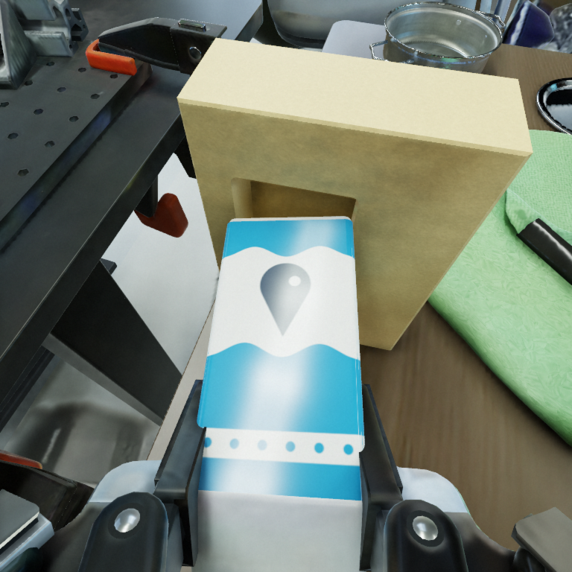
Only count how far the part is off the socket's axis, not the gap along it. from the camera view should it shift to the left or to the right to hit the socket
to the left
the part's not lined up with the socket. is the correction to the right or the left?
to the left
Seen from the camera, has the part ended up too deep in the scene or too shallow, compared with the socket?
Too deep
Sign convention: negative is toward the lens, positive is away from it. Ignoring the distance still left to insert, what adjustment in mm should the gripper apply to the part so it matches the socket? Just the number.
-5.9
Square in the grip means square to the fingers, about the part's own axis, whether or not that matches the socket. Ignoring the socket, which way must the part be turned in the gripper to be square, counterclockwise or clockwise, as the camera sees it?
It must be turned clockwise in the gripper.
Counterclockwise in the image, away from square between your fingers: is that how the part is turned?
Yes
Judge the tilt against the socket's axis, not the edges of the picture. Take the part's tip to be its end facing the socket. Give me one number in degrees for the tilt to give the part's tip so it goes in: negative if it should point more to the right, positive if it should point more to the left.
-10°
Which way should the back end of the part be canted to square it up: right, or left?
It should be canted left.
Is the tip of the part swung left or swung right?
It's swung left.
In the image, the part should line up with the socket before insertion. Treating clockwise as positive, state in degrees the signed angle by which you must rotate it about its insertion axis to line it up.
+7°
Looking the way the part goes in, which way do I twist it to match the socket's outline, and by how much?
Clockwise, 7°
